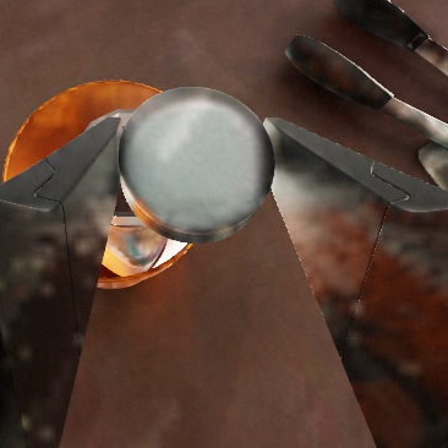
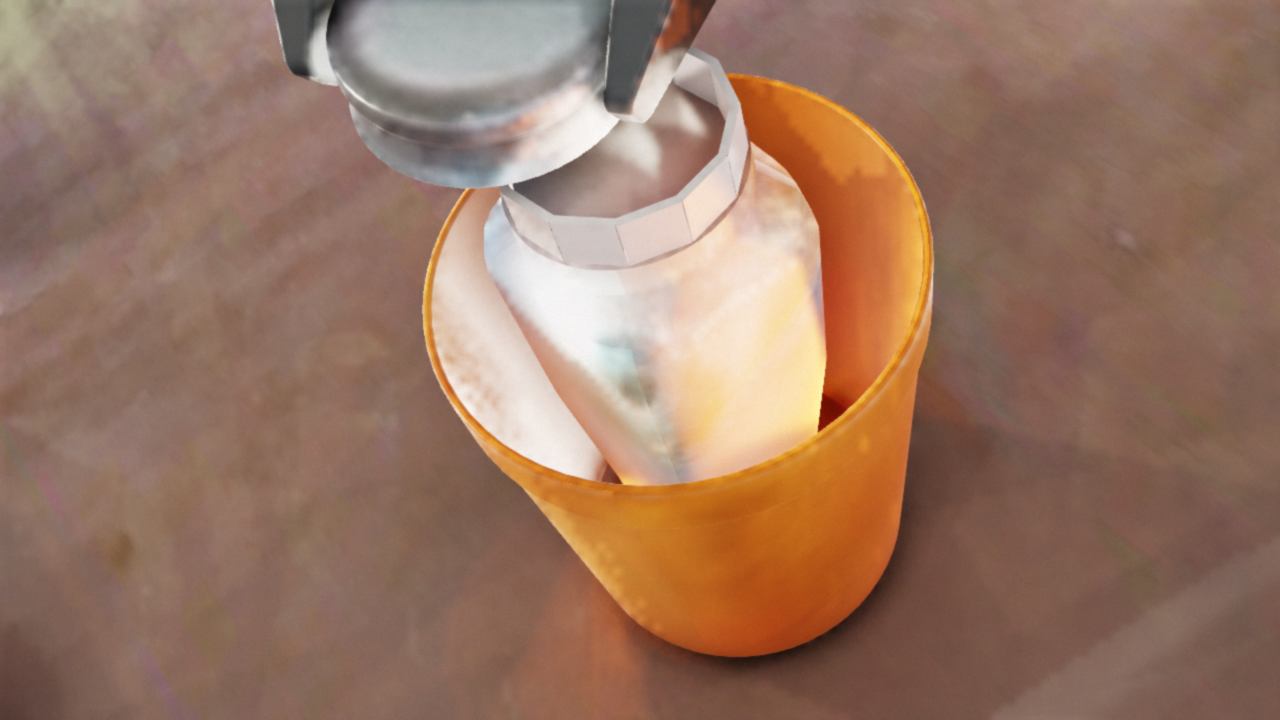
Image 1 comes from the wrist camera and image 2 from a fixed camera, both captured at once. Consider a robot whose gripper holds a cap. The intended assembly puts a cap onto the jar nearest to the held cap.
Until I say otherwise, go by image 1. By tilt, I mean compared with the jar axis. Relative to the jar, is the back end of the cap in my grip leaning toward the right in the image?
No
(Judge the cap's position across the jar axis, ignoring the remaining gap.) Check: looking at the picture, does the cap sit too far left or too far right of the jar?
Too far right
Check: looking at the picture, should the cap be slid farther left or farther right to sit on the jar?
Farther left
